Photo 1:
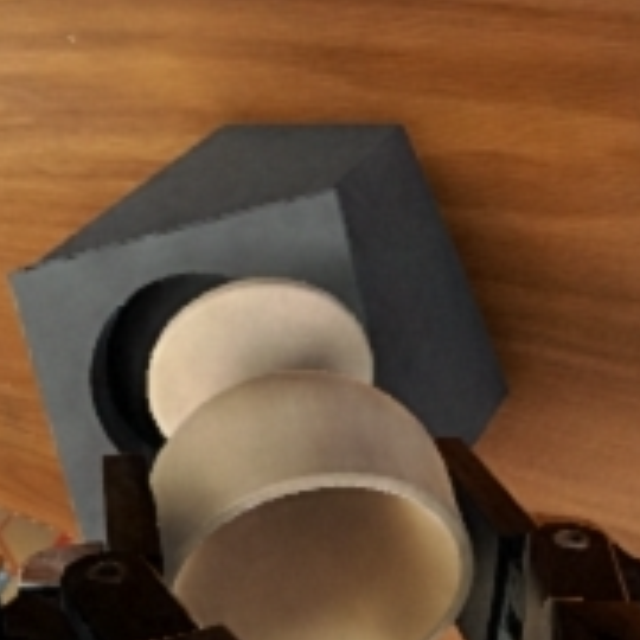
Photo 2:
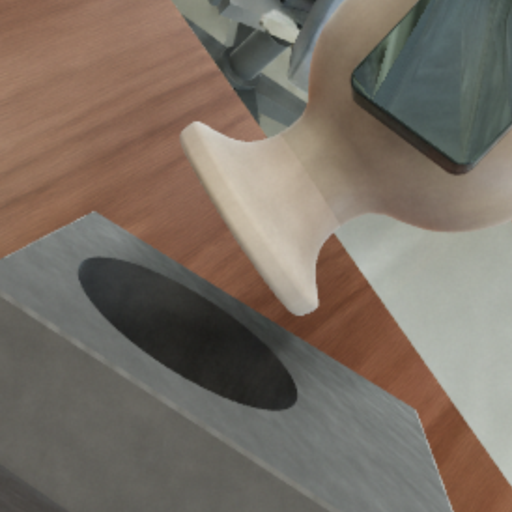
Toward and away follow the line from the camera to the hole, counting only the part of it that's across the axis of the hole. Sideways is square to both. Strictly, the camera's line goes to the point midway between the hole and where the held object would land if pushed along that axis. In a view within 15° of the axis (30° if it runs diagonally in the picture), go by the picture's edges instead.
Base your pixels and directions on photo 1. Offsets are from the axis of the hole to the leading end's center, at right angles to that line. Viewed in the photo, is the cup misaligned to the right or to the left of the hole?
Right
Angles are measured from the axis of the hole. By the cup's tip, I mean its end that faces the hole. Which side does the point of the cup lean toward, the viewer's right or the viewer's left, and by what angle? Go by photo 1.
The viewer's left, 11°
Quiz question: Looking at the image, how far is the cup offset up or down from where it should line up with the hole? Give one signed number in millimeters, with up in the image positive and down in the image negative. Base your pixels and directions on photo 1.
+5.7 mm
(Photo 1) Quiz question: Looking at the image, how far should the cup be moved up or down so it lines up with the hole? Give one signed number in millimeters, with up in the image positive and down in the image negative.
-5.7 mm
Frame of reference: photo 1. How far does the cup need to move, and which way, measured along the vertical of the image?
5.7 mm toward the bottom
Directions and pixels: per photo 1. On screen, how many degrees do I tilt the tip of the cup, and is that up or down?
23°, down
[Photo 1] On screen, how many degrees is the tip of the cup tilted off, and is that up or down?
23°, up
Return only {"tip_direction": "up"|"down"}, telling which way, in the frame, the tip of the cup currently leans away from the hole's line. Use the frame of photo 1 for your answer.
{"tip_direction": "up"}
